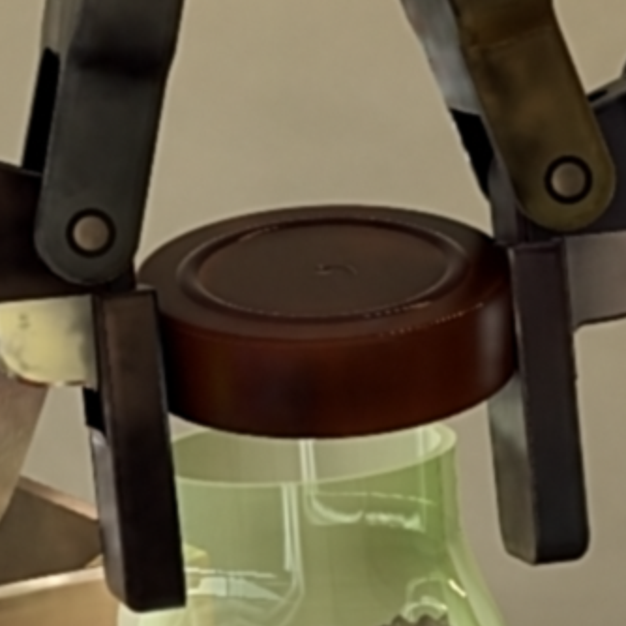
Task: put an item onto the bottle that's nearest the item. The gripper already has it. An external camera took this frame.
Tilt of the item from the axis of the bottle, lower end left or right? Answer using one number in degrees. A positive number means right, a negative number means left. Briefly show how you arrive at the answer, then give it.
Lower end at [327, 365]
10 mm back along its center line: [323, 286]
If it were straight, that would be at [321, 282]
The difference has a component of 1.6 px right
At about 8.52 px/mm, that's 1.6 / 8.52 = 0.2 mm
Its back end leans asin(0.2 / 10) = 1° that way, so its lower end points left
So: -1
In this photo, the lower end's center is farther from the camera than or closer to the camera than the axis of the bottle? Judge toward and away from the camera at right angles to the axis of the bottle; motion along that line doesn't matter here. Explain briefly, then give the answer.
Lower end at [327, 365], bottle at [296, 448]
Gap along the axis ≈ 11.3 mm
Pushed straight on, it lands at [334, 458]
Its miss has a component of 13.3 px closer to the camera
Scale that way ≈ 1.87 px/mm
Offset = 13.3 / 1.87 = 7.1 mm
So: closer
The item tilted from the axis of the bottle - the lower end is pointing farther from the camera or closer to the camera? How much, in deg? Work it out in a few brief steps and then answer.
If it were straight, the item would be seen about 78° from end-on
It's seen about 68° from end-on
Its back end leans 78 - 68 = 10° closer to the camera, so its lower end points farther from the camera
So: 10 deg farther
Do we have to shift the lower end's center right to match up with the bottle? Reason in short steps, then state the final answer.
Lower end at [327, 365], bottle at [296, 448]
Gap along the axis ≈ 11.3 mm
Pushed straight on, it lands at [334, 458]
Its miss has a component of 37.7 px right
Scale that way ≈ 8.41 px/mm
Offset = 37.7 / 8.41 = 4.5 mm
So: no
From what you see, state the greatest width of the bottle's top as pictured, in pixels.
320
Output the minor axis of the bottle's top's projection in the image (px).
71
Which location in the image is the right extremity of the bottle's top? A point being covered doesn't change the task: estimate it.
[458, 436]
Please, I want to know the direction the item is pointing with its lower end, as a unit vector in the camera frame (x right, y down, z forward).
[0.04, 0.93, 0.37]
